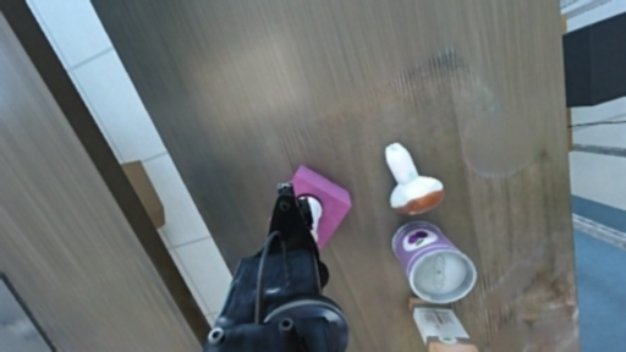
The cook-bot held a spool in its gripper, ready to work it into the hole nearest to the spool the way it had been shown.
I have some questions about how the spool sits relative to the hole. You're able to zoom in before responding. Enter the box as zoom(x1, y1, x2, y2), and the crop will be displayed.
zoom(250, 160, 380, 290)
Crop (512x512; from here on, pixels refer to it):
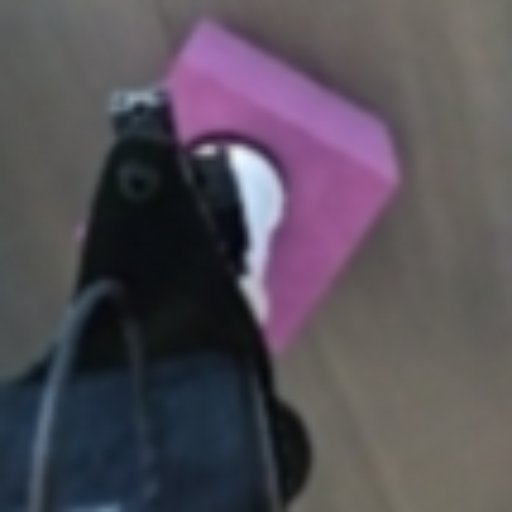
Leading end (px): (227, 195)
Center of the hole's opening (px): (225, 190)
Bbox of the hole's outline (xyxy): [164, 131, 286, 246]
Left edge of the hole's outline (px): (165, 174)
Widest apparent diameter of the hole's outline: 123 px
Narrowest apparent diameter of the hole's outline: 113 px
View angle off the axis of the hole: 25°
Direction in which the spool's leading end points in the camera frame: [0.11, -0.32, 0.94]
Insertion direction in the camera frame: [0.08, -0.26, 0.96]
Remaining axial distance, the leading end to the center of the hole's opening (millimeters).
Hard to tell at this size: probably 0 to 6 mm. A closer look would settle it.
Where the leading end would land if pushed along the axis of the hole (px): (228, 190)
